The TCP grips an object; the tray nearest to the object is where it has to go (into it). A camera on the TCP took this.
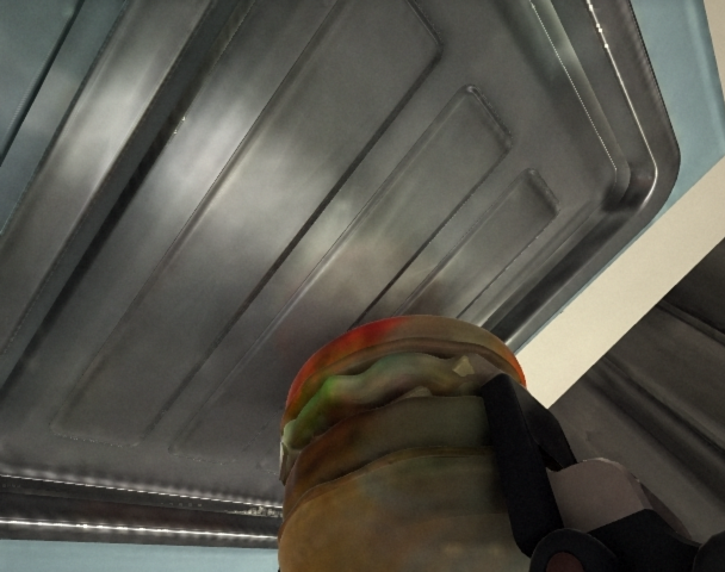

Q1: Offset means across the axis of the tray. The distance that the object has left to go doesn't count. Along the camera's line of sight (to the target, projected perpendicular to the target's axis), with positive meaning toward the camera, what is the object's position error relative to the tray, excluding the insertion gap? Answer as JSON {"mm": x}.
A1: {"mm": -31.6}
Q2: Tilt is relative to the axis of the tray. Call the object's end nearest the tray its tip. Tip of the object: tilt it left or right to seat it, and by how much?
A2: Left by 13°
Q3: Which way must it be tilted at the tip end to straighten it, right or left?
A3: left
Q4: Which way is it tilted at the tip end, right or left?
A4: right
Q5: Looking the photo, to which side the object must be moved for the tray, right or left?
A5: Left
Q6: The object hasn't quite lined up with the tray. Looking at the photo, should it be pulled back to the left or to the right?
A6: It should be pulled back to the left.
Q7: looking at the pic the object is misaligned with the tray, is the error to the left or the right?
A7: to the right
